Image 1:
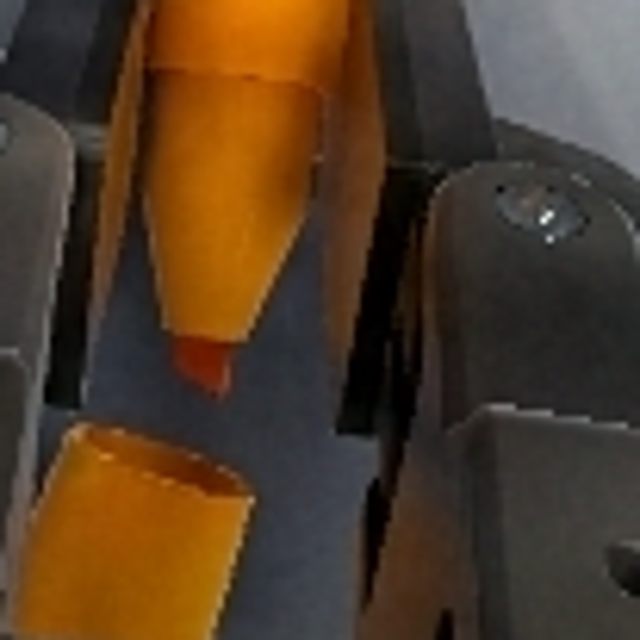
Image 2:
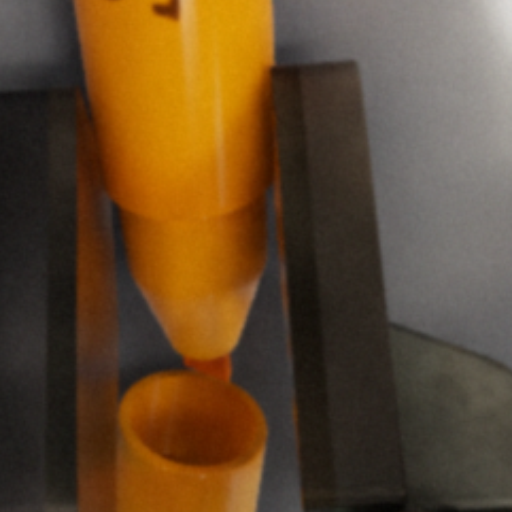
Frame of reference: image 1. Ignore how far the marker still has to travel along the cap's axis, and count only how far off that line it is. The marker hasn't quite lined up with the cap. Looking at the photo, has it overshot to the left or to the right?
It has overshot to the right.

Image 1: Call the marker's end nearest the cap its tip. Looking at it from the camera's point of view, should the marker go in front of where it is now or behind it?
front

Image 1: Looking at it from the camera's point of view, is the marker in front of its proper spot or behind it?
behind

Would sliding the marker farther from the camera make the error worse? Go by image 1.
Yes

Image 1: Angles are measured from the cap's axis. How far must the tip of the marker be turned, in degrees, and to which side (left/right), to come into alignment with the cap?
11.6 degrees, left

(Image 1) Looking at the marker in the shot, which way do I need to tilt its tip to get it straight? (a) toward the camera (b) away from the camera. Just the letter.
a
